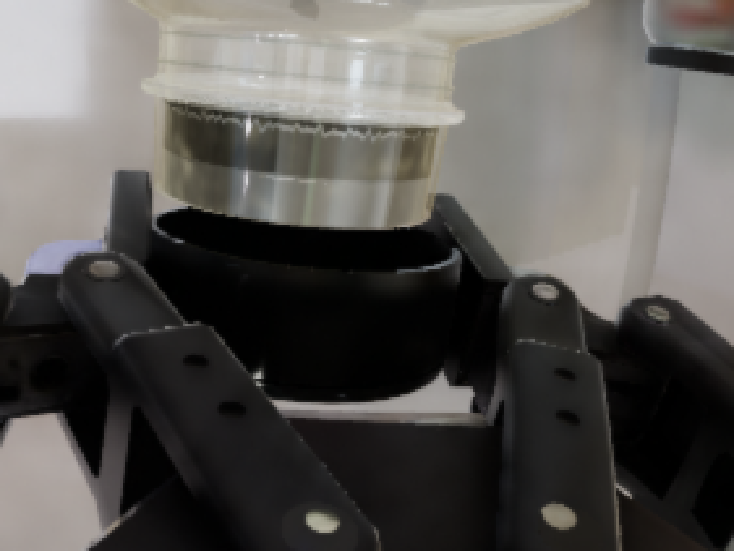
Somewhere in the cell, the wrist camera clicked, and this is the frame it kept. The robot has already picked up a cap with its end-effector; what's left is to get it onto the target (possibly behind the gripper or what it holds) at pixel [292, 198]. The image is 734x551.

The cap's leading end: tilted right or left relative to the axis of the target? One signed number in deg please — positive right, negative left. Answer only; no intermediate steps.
0
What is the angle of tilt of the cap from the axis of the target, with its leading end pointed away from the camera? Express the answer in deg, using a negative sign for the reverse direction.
+1
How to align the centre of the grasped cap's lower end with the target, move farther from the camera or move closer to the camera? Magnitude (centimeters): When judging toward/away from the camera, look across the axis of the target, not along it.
Hard to tell from this view: probably between 0.3 cm closer and 0.9 cm farther. A closer look or another angle would help.
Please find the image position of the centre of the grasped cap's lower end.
(304, 233)
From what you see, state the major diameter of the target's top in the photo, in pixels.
277 px
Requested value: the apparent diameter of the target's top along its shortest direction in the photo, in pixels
48 px
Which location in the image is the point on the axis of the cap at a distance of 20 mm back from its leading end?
(291, 343)
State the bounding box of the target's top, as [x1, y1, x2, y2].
[153, 173, 429, 230]
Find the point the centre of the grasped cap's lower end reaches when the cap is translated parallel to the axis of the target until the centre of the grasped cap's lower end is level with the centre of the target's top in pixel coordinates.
(308, 203)
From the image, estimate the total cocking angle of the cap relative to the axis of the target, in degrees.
1°
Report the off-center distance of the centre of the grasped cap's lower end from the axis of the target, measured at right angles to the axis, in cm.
0.4 cm
